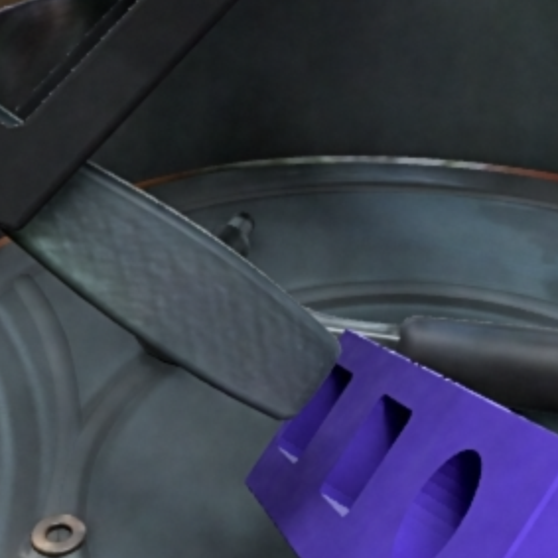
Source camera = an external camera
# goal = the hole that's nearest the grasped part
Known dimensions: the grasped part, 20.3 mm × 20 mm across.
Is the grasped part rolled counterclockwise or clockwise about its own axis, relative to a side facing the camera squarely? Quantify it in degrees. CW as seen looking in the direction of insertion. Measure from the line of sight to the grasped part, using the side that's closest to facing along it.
Clockwise, 3°

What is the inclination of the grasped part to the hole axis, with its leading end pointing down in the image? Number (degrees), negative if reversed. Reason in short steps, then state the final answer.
Leading end at (315, 382)
30 mm back along its center line: (167, 280)
If it were straight, that would be at (164, 284)
The difference has a component of 5.0 px up in the image
At about 6.12 px/mm, that's 5.0 / 6.12 = 0.8 mm
Its tail end leans asin(0.8 / 30) = 2° that way, so its leading end points down in the image
Answer: 2

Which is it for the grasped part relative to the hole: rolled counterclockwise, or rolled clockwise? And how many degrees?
Clockwise, 3°

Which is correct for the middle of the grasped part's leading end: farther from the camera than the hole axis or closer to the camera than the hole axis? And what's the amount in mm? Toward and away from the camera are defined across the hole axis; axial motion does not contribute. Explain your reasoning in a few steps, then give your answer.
Leading end at (315, 382), hole at (364, 452)
Gap along the axis ≈ 13.1 mm
Pushed straight in, it lands at (376, 421)
Its miss has a component of 6.7 px farther from the camera
Scale that way ≈ 1.7 px/mm
Offset = 6.7 / 1.7 = 3.9 mm
Answer: Farther, 3.9 mm
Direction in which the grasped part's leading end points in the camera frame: [0.74, 0.54, 0.40]
